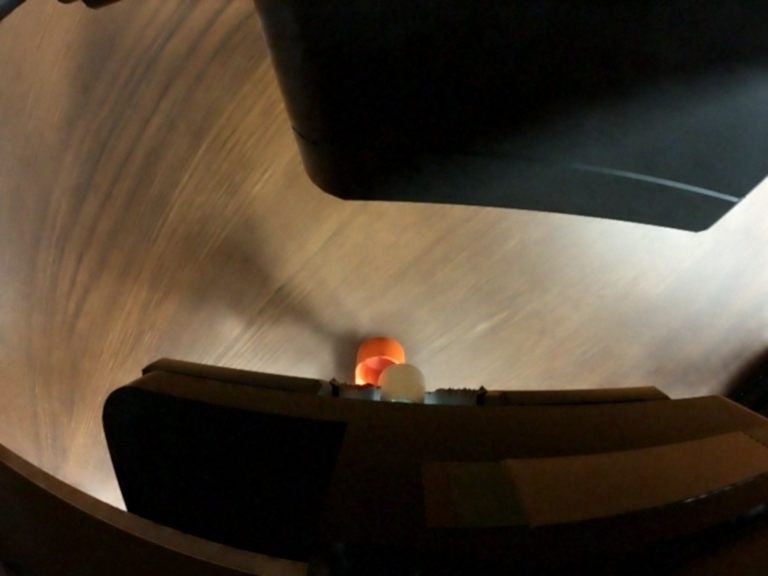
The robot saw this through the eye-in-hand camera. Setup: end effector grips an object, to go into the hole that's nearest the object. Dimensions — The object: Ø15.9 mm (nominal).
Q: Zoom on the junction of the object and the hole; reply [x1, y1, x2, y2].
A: [320, 260, 490, 430]
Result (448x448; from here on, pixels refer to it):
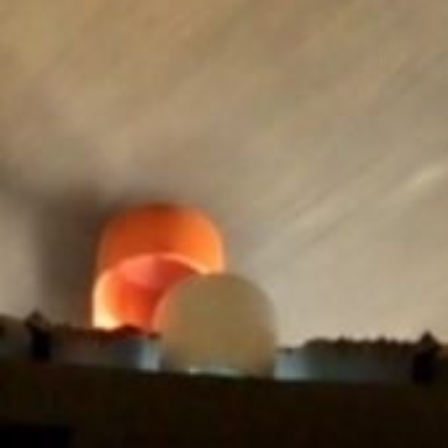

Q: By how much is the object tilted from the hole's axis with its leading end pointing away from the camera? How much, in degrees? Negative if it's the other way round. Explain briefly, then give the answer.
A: If it were straight, the object would be seen about 46° from end-on
It's seen about 32° from end-on
Its tail end leans 46 - 32 = 14° toward the camera, so its leading end points away from the camera
=> +14

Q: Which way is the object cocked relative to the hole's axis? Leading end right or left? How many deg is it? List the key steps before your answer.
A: Leading end at [215, 323]
10 mm back along its center line: [215, 367]
If it were straight, that would be at [216, 382]
The difference has a component of 2.4 px left
At about 8.41 px/mm, that's 2.4 / 8.41 = 0.3 mm
Its tail end leans asin(0.3 / 10) = 2° that way, so its leading end points right
=> 2° right

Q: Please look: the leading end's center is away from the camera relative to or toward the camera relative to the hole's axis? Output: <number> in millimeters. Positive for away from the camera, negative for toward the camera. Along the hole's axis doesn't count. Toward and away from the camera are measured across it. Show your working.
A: Leading end at [215, 323], hole at [158, 298]
Gap along the axis ≈ 12.9 mm
Pushed straight in, it lands at [214, 256]
Its miss has a component of 43.2 px toward the camera
Scale that way ≈ 5.16 px/mm
Offset = 43.2 / 5.16 = 8.4 mm
=> -8.4

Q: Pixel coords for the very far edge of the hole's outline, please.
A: [158, 337]

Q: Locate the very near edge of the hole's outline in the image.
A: [157, 257]

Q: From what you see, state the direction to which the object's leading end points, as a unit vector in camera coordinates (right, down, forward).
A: [0.05, -0.30, 0.95]

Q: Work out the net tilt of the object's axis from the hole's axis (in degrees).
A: 14
